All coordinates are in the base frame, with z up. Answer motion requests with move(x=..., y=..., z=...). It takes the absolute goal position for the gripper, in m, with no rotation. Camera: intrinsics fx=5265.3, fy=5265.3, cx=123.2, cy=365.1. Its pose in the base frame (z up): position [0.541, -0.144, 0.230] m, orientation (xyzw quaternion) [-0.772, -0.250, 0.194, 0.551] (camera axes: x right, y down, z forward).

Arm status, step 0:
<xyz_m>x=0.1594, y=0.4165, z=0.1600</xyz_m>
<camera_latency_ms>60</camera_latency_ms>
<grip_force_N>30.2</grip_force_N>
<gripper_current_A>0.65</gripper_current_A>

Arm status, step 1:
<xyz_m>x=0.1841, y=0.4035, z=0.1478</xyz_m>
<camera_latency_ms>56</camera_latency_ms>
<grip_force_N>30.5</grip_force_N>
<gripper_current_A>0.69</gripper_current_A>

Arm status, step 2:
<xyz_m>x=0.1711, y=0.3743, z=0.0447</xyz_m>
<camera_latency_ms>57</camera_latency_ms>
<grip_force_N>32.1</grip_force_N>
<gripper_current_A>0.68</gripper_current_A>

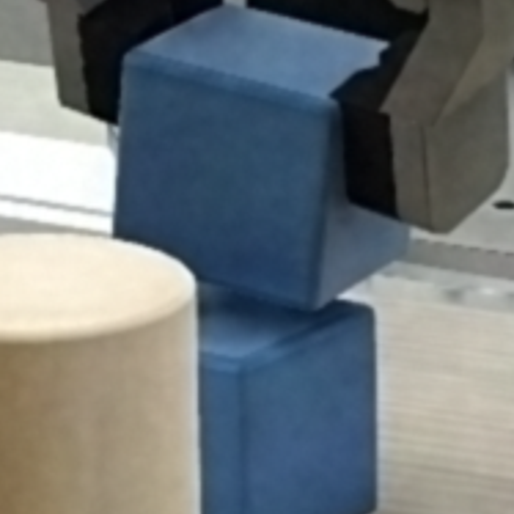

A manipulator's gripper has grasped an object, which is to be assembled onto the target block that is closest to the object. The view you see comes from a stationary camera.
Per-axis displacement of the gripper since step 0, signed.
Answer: x=0.0117, y=-0.0422, z=-0.1153
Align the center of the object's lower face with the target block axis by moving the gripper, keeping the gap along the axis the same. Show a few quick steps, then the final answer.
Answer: Now at x=0.1711, y=0.3743, z=0.0447
Move by x=0.0002, y=-0.0093, z=0.0000
x: 0.1711 + 0.0002 = 0.1713
y: 0.3743 - 0.0093 = 0.3650
z: 0.0447 + 0.0000 = 0.0447
Final answer: move(x=0.1713, y=0.3650, z=0.0447)
